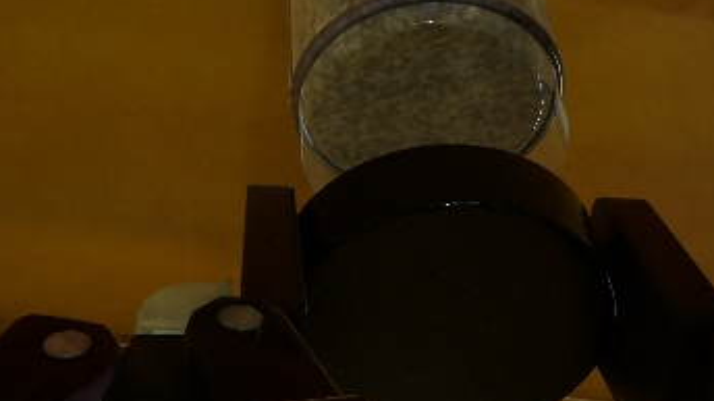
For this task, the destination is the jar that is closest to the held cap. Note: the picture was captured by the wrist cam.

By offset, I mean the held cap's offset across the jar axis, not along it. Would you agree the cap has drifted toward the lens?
No
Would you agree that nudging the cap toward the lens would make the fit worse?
No
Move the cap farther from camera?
No
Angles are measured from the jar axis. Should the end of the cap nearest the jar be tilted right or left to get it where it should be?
right
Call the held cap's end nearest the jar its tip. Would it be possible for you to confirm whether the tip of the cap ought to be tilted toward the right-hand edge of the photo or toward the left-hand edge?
It ought to be tilted toward the right-hand edge.
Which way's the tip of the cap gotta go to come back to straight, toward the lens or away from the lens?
Toward
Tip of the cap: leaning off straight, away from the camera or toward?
Away
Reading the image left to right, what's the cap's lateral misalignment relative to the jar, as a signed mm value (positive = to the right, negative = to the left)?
-2 mm
